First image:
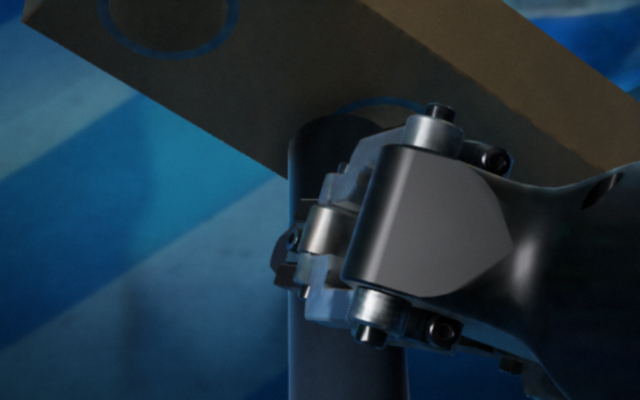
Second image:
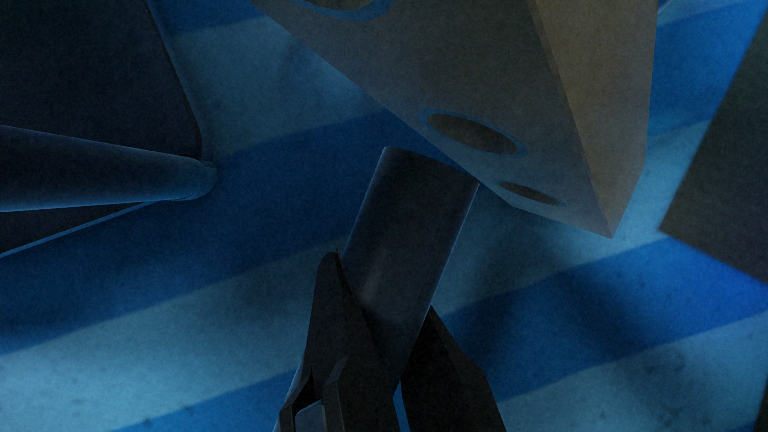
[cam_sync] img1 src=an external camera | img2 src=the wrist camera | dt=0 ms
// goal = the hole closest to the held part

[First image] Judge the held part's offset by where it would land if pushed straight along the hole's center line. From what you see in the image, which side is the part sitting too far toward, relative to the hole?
The left

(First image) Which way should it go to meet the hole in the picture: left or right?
Right

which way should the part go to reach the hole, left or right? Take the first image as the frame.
right

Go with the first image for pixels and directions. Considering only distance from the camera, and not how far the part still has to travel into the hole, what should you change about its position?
Move it farther from the camera
